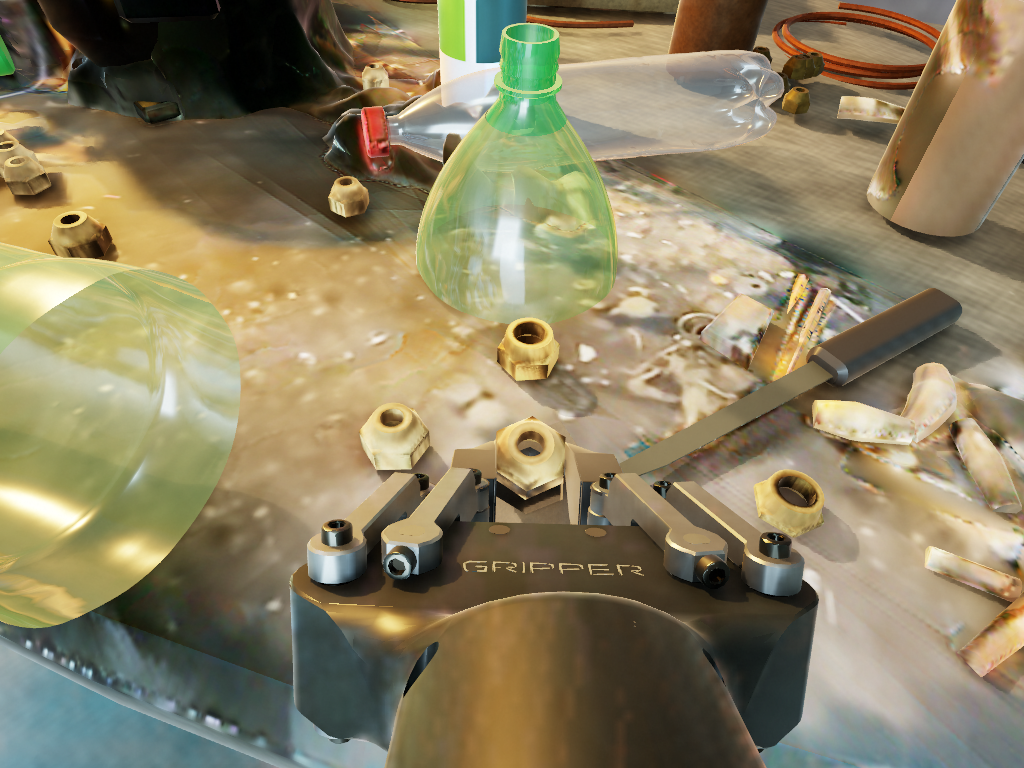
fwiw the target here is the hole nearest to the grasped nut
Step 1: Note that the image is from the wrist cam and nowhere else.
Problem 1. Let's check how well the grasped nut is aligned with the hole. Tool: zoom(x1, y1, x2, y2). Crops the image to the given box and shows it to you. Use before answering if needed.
zoom(460, 380, 630, 550)
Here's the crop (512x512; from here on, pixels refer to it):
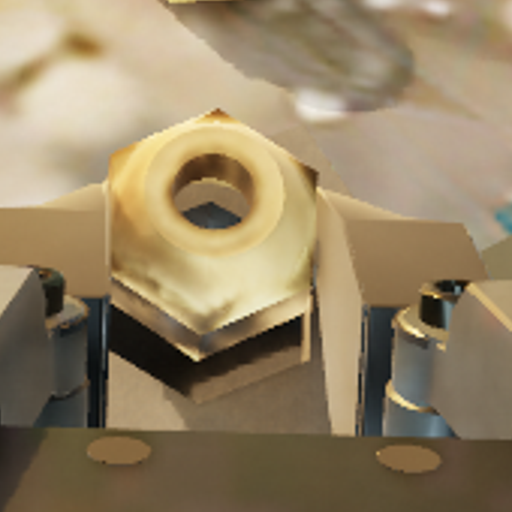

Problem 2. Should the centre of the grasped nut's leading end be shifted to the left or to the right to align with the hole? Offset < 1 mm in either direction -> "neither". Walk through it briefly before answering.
Leading end at (205,250), hole at (204,298)
Gap along the axis ≈ 5.7 mm
Pushed straight in, it lands at (202,278)
Its miss has a component of 3.6 px to the left
Scale that way ≈ 8.33 px/mm
Offset = 3.6 / 8.33 = 0.4 mm
=> neither

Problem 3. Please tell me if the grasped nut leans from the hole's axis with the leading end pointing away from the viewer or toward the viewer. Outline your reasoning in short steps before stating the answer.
If it were straight, the grasped nut would be seen about 37° from end-on
It's seen about 21° from end-on
Its back end leans 37 - 21 = 16° toward the viewer, so its leading end points away from the viewer
=> away

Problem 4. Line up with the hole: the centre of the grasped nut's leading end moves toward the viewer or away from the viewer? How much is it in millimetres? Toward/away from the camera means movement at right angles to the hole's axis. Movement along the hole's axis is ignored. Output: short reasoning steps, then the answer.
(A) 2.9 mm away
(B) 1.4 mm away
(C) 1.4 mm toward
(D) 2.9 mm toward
Leading end at (205,250), hole at (204,298)
Gap along the axis ≈ 5.7 mm
Pushed straight in, it lands at (202,278)
Its miss has a component of 19.8 px away from the viewer
Scale that way ≈ 6.84 px/mm
Offset = 19.8 / 6.84 = 2.9 mm
=> D

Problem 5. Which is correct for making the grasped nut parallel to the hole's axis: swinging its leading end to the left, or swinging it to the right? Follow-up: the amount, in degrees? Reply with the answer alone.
1° right

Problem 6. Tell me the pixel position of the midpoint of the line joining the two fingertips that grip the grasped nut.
(207,200)

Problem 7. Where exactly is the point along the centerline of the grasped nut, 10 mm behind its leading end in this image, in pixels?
(209,219)

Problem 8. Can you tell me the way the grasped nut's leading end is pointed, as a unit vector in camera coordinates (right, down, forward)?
[-0.03, 0.46, 0.89]

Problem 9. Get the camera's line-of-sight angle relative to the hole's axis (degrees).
35
